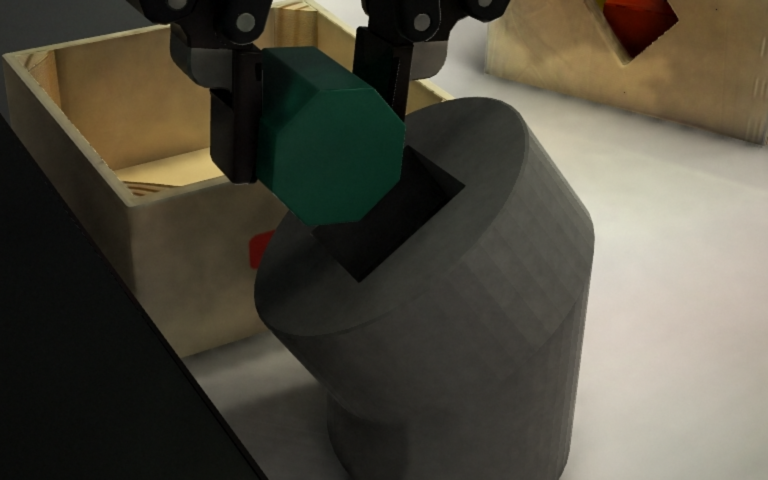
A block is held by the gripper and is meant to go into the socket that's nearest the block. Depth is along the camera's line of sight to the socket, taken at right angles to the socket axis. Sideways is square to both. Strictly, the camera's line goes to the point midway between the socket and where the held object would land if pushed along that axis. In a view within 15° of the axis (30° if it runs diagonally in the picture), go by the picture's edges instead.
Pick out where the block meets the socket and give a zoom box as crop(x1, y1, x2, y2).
crop(220, 20, 530, 330)
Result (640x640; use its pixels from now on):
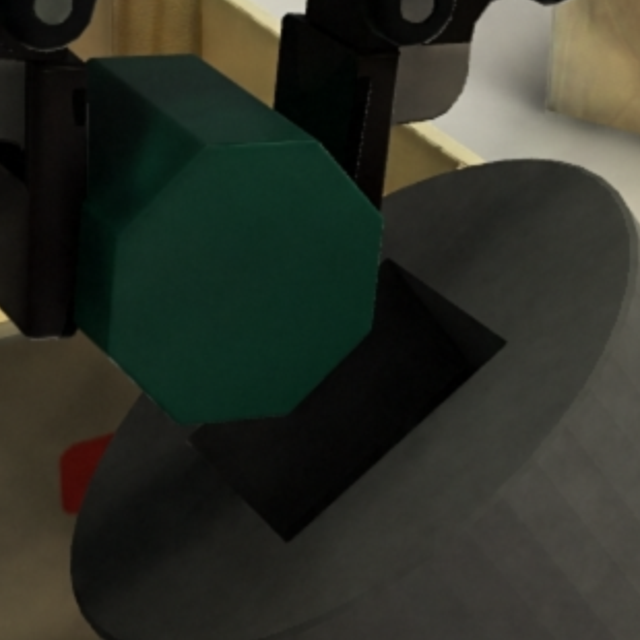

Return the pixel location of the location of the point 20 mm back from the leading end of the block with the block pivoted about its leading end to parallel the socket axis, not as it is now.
(181, 214)

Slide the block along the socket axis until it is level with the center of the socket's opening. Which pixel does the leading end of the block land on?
(323, 386)

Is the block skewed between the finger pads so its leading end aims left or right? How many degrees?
45 degrees right

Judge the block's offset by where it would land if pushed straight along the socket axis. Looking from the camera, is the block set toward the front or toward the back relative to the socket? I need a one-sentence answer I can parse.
It is set toward the back.

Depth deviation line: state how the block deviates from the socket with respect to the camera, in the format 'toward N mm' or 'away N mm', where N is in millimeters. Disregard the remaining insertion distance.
away 4 mm

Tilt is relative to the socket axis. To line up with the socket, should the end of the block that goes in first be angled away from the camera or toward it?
toward

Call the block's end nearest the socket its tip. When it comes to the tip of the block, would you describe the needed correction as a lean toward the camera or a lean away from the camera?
Toward

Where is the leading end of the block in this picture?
(268, 319)

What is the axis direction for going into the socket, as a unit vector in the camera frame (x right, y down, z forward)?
[0.56, 0.67, 0.49]

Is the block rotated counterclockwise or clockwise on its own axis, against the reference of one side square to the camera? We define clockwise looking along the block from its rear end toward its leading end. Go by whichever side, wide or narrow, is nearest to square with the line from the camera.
counterclockwise

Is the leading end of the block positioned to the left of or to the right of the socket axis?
left

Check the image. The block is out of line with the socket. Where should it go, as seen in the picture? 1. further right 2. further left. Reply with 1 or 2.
1

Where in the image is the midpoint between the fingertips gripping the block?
(174, 313)

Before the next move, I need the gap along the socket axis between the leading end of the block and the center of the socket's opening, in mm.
13

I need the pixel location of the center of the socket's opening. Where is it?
(340, 392)

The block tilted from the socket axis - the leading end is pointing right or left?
right

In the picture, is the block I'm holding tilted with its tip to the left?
No
